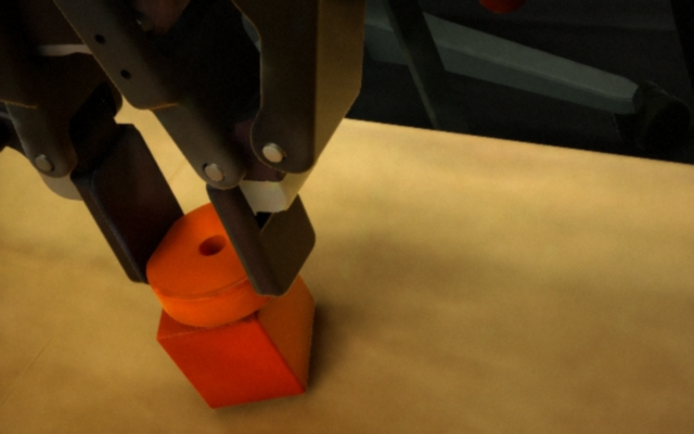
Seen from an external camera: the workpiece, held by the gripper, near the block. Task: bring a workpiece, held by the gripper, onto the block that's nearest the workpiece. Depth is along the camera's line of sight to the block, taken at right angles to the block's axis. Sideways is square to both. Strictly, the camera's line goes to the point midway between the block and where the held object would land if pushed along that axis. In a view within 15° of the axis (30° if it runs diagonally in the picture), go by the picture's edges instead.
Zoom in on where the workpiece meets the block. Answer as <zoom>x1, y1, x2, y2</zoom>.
<zoom>70, 150, 310, 390</zoom>
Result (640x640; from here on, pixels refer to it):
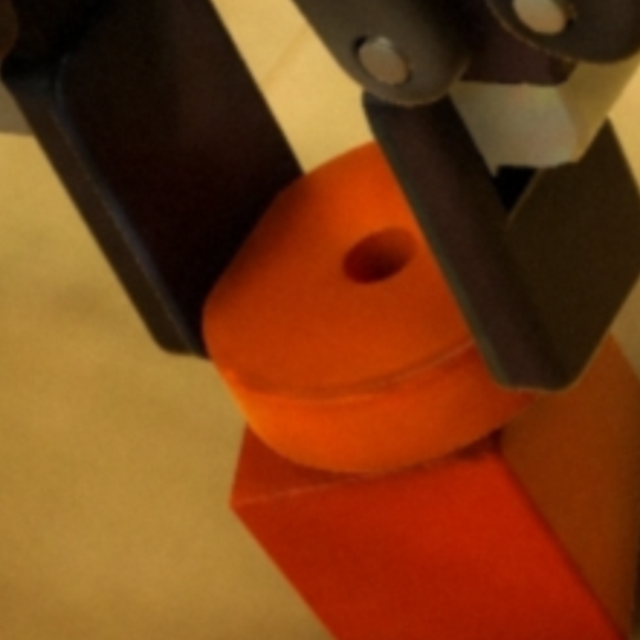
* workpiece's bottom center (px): [422, 330]
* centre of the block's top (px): [380, 345]
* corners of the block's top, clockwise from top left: [274, 248], [532, 191], [497, 452], [222, 506]
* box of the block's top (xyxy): [222, 191, 532, 506]
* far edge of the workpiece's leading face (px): [357, 234]
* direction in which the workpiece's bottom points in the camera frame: [0.31, 0.72, 0.62]
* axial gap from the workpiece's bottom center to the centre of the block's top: 0.0018 m
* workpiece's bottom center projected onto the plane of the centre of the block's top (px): [430, 342]
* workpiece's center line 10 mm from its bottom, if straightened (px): [378, 262]
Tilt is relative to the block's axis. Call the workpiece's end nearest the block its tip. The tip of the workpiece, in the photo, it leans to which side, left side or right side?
left
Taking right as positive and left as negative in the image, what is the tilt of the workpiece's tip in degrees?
-4°
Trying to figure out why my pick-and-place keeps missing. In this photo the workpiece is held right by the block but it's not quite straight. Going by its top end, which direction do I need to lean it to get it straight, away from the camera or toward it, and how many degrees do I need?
Toward the camera, 3°
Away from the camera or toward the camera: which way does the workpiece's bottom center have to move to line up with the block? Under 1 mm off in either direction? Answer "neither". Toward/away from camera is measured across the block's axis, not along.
away
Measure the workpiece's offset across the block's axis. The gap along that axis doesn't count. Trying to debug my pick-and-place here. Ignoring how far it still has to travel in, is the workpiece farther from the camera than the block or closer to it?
Closer
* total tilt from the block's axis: 5°
